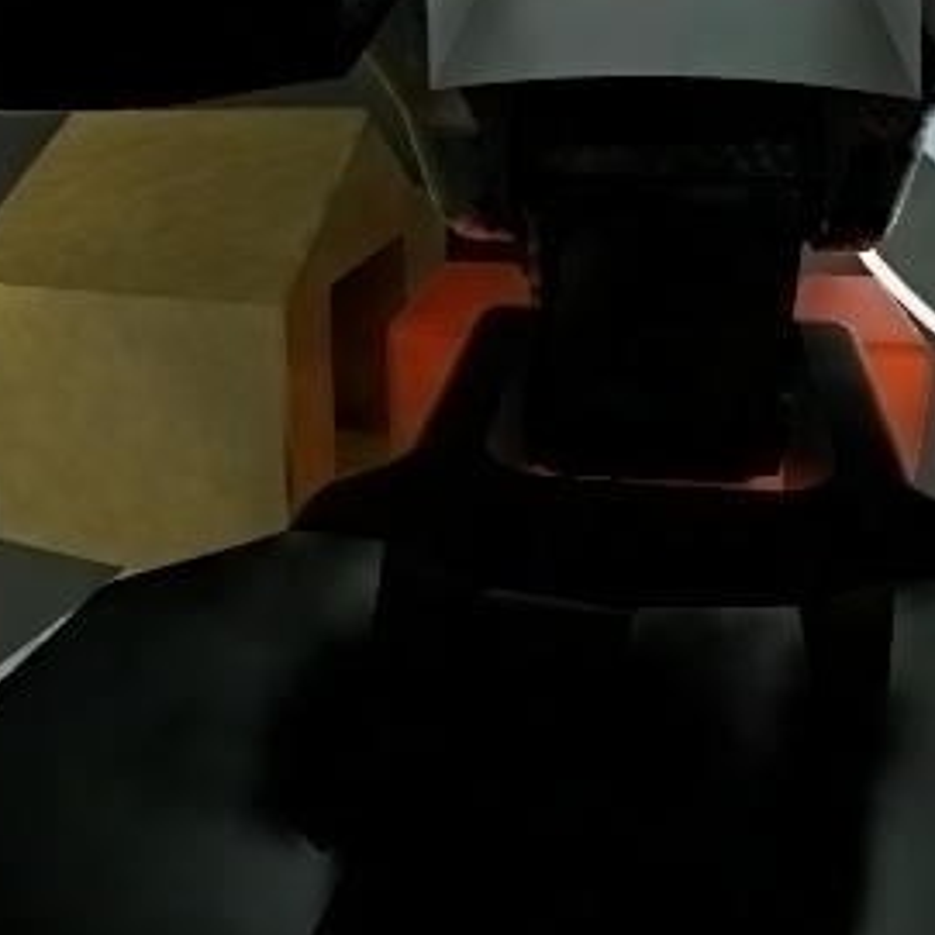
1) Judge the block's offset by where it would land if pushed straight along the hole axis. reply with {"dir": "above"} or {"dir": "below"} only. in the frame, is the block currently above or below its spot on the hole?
{"dir": "below"}

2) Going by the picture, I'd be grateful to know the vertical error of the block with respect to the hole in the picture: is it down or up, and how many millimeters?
Down, 2.7 mm

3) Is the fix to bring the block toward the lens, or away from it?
Toward the lens, 4.4 mm.
